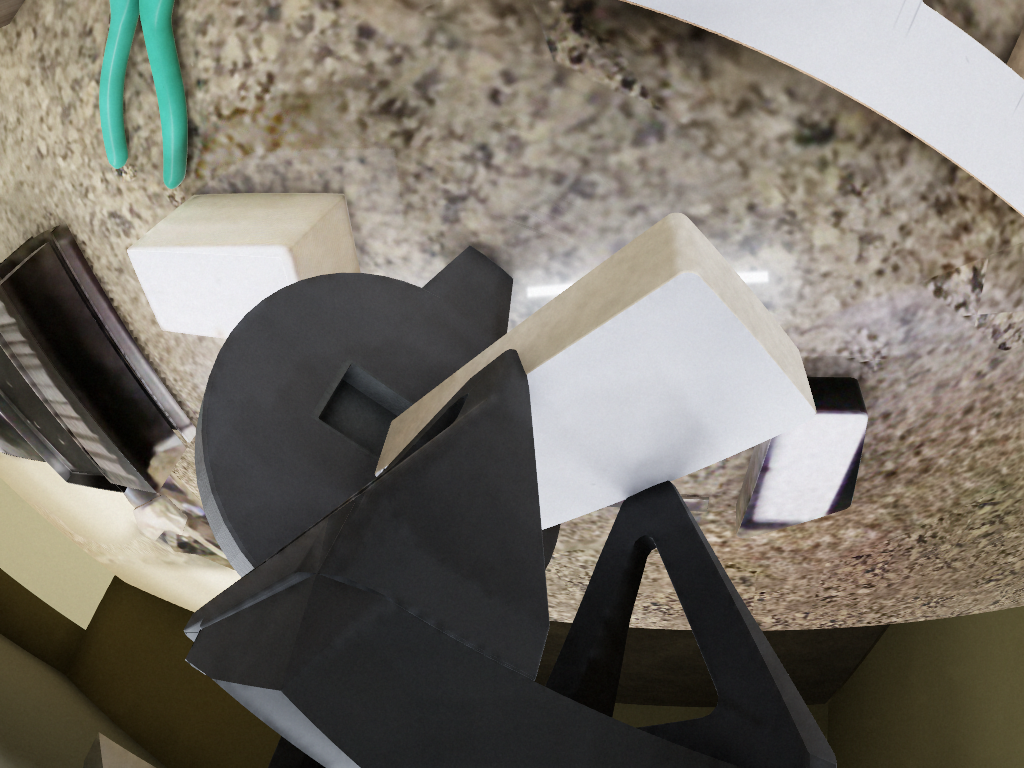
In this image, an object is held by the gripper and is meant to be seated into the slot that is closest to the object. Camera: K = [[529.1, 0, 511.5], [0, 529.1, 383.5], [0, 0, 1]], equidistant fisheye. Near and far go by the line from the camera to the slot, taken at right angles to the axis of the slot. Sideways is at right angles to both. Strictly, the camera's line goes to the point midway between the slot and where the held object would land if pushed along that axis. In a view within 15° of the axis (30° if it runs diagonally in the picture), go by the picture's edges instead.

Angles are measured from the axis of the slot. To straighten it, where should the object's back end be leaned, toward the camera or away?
It should be leaned toward the camera.

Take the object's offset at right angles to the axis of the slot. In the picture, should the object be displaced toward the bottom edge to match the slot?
No

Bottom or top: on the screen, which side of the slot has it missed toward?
bottom

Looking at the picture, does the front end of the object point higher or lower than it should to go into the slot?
higher

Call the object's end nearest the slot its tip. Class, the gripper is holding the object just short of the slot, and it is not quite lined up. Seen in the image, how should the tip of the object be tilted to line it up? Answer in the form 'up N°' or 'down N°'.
down 3°

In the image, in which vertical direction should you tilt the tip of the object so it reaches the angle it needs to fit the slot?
Down

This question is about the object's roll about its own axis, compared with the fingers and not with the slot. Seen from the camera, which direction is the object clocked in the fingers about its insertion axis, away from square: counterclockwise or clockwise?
counterclockwise

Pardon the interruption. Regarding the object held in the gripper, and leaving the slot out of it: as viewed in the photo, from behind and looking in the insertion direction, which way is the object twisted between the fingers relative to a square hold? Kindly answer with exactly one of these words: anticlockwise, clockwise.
anticlockwise

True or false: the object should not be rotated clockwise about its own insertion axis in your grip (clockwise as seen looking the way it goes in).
False

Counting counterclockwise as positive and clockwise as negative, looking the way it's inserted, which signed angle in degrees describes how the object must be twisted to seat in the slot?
-7°
